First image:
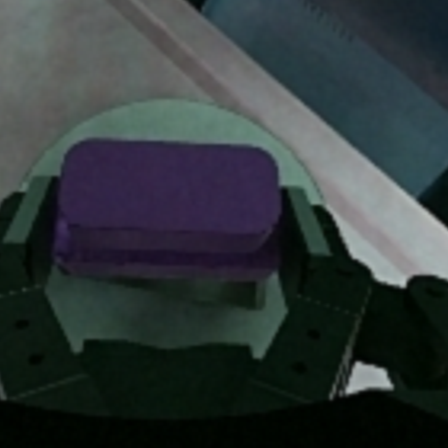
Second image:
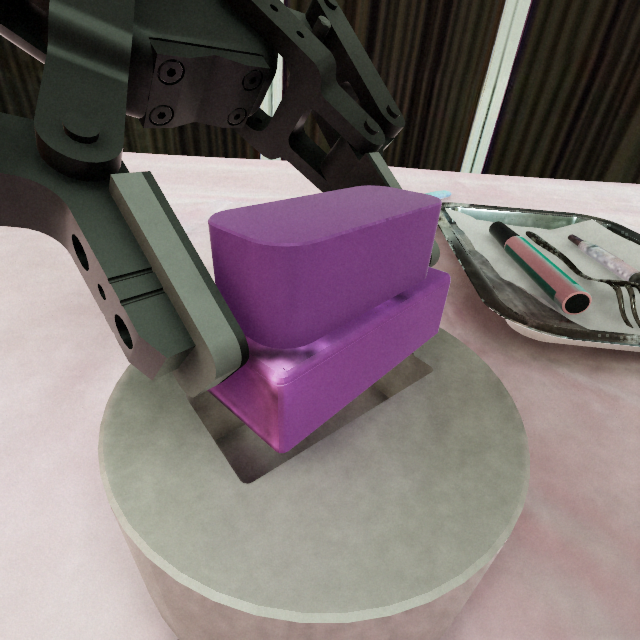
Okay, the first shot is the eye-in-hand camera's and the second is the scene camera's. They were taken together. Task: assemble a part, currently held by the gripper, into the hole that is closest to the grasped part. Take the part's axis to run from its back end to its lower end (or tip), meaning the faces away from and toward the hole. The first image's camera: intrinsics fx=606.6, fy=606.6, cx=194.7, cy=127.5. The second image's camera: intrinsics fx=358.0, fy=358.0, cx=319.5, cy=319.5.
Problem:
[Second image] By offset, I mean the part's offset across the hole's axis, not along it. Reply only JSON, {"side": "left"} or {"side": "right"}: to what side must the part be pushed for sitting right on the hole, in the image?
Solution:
{"side": "left"}
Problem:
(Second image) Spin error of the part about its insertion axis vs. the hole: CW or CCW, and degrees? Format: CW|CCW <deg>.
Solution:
CCW 8
